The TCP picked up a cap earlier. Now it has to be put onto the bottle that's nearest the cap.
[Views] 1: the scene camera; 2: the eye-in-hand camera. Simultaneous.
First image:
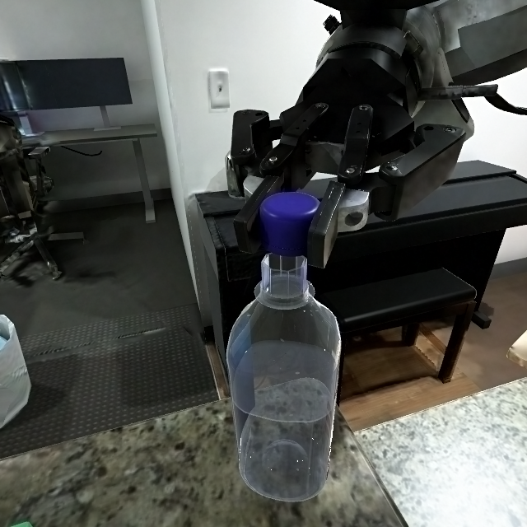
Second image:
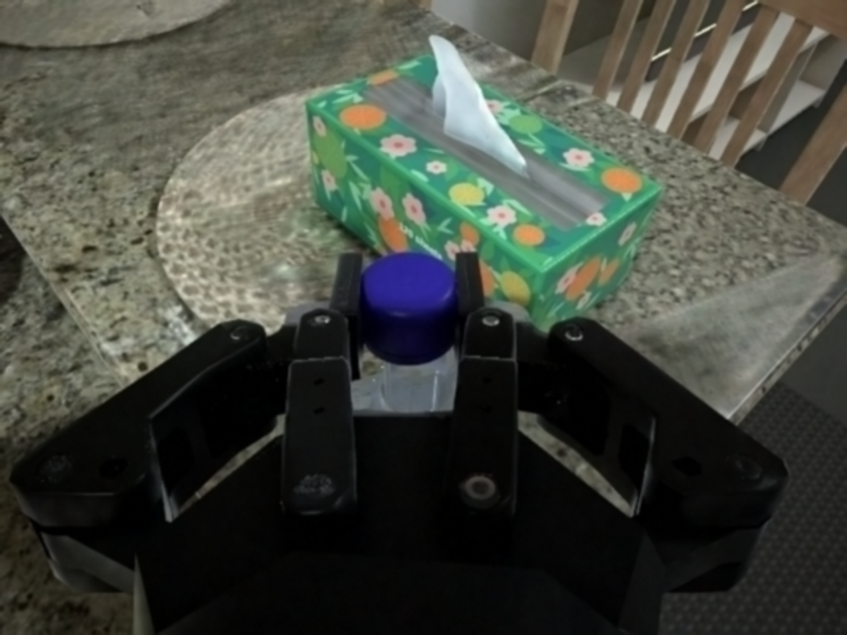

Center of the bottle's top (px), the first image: (284, 260)
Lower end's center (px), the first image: (290, 240)
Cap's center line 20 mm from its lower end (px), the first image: (291, 203)
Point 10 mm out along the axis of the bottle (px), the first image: (284, 242)
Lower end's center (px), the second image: (409, 329)
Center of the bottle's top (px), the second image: (420, 358)
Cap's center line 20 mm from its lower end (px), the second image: (408, 280)
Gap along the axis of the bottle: 13 mm
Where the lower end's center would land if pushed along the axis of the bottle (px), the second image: (408, 355)
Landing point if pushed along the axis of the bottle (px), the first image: (290, 262)

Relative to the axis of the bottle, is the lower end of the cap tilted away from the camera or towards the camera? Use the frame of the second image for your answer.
Towards

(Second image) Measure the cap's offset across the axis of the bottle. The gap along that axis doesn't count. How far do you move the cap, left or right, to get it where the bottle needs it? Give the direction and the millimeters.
4 mm right

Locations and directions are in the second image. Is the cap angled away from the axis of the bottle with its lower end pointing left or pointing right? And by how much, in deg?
Right, 3°

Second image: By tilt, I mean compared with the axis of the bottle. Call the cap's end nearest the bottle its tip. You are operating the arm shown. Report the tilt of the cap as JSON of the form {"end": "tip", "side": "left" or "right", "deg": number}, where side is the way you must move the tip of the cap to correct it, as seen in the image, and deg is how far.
{"end": "tip", "side": "left", "deg": 3}

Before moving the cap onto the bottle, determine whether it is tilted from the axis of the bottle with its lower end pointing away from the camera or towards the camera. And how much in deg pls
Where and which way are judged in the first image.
Away, 5°

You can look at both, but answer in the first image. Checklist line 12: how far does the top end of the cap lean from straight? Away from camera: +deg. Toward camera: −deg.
-5°
